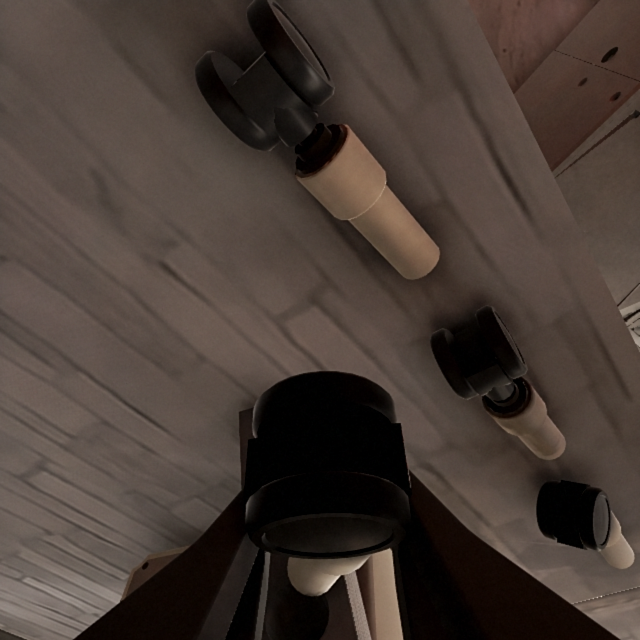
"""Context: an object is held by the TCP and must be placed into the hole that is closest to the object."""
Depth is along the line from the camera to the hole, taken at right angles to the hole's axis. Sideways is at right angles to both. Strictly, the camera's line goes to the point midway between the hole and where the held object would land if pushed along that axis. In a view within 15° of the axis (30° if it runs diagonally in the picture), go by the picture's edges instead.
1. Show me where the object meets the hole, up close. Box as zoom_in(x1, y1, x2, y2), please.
zoom_in(150, 350, 440, 640)
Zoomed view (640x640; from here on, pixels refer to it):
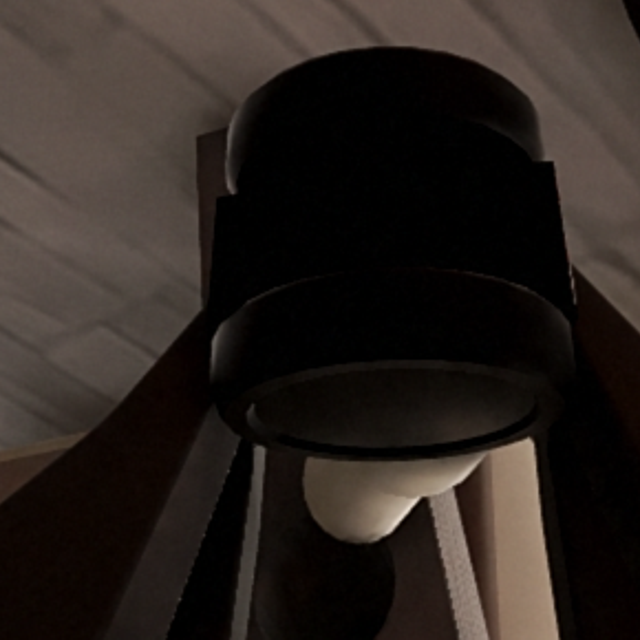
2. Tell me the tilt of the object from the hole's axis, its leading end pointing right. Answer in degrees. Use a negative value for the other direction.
-12
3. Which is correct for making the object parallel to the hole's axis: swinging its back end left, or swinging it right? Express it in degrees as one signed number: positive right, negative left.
-12
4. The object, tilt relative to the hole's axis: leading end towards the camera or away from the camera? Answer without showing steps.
away
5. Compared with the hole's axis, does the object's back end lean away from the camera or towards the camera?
towards
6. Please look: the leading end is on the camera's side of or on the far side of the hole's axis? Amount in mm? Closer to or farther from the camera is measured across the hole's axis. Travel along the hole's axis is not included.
far side, 7 mm
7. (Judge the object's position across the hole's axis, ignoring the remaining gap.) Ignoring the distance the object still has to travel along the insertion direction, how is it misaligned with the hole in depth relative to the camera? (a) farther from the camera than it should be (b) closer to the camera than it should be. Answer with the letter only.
a
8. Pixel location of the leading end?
(357, 481)
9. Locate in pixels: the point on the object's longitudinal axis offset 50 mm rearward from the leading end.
(428, 366)
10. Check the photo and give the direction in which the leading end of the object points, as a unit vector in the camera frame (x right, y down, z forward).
[-0.17, 0.64, 0.75]
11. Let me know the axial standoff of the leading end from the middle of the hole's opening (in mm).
4 mm
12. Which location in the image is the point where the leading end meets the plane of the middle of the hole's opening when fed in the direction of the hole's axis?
(363, 495)
